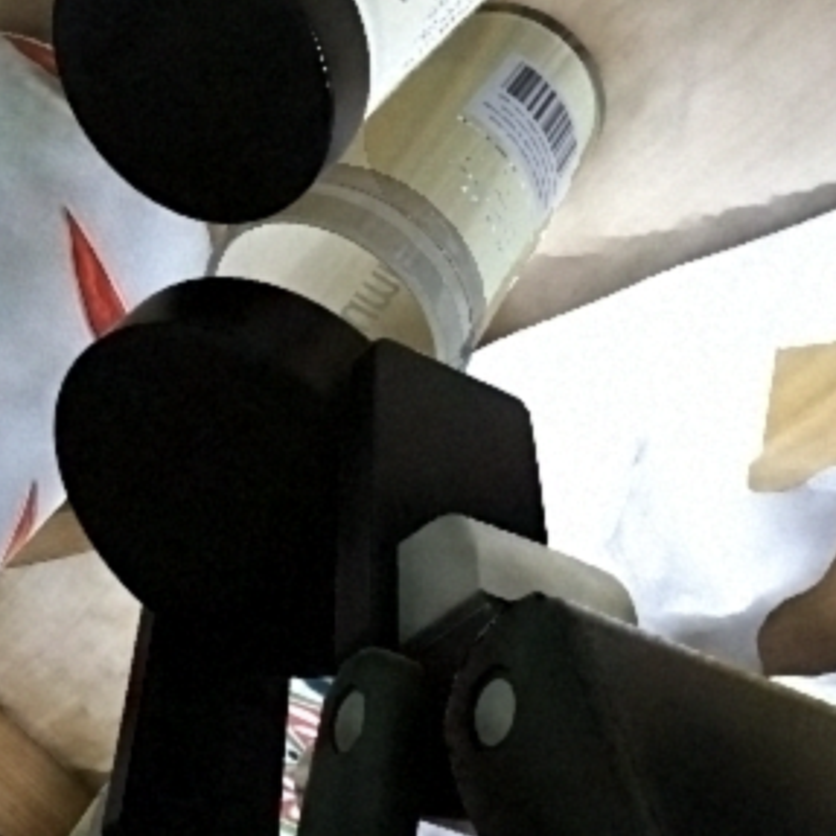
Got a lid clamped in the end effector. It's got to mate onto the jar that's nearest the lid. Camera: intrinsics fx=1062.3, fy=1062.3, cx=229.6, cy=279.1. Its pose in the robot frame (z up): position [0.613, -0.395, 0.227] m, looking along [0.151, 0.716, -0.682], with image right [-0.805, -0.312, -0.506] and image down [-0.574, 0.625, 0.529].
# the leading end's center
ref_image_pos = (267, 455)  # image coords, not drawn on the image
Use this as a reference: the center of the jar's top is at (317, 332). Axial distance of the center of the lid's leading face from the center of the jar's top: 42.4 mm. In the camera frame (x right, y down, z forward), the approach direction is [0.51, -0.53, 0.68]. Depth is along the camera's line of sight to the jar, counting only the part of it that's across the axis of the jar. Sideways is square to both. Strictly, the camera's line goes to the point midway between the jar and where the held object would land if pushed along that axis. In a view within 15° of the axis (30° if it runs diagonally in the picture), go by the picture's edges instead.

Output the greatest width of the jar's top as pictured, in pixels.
275

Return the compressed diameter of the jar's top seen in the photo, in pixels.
190

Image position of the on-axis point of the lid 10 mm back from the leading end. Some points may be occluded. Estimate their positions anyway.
(229, 499)

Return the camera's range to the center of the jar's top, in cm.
18.4 cm

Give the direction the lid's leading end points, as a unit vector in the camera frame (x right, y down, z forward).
[0.51, -0.42, 0.75]

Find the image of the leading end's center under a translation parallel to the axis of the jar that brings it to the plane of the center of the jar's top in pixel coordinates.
(396, 284)

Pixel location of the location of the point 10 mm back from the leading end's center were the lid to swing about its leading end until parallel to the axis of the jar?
(229, 506)

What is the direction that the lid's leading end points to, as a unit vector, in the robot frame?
[-0.05, 0.12, -0.99]

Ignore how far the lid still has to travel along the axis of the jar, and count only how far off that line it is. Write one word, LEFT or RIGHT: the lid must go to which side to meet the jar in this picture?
LEFT

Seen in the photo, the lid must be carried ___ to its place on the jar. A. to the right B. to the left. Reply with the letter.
B

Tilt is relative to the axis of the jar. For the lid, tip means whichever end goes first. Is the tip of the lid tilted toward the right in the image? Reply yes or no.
yes

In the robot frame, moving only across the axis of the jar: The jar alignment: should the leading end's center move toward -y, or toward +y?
+y

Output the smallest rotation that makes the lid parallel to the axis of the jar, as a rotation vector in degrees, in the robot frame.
[-7, -3, 0]

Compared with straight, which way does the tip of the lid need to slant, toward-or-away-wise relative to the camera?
Toward the camera

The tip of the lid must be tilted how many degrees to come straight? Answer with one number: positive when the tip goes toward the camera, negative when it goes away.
+7°

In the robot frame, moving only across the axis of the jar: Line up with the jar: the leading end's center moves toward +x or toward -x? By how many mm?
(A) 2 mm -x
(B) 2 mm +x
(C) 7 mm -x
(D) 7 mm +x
D

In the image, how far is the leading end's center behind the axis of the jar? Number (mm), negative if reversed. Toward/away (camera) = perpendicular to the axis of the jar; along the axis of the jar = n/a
-20

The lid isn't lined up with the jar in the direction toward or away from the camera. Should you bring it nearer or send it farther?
Farther

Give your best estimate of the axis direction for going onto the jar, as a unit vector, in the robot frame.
[0.00, 0.00, -1.00]
